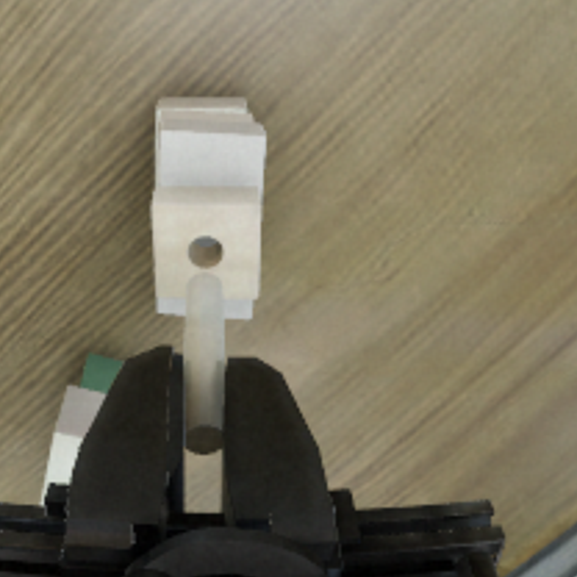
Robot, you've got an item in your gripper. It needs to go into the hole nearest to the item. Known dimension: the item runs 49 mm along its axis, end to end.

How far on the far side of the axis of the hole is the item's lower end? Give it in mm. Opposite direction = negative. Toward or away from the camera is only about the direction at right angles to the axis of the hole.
-4.9

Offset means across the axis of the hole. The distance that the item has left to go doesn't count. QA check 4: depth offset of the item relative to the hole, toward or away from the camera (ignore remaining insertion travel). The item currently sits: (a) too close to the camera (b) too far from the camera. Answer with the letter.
a

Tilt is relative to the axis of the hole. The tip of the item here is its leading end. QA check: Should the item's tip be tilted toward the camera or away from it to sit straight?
The tip should be tilted 10° away from the camera.

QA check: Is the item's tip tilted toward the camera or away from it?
The tip is tilted 10° toward the camera.

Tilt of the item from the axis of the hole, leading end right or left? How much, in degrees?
0°

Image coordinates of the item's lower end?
(204, 287)

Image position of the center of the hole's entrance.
(205, 252)

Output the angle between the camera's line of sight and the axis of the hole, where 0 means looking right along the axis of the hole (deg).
25°

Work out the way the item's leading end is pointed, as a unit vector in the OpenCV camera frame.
[0.00, -0.46, 0.89]

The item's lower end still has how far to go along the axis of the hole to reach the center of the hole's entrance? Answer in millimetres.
30.7 mm

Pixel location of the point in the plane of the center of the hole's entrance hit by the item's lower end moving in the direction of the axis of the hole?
(205, 236)

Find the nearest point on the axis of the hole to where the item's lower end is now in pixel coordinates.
(204, 305)

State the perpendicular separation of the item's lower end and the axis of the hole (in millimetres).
4.9 mm
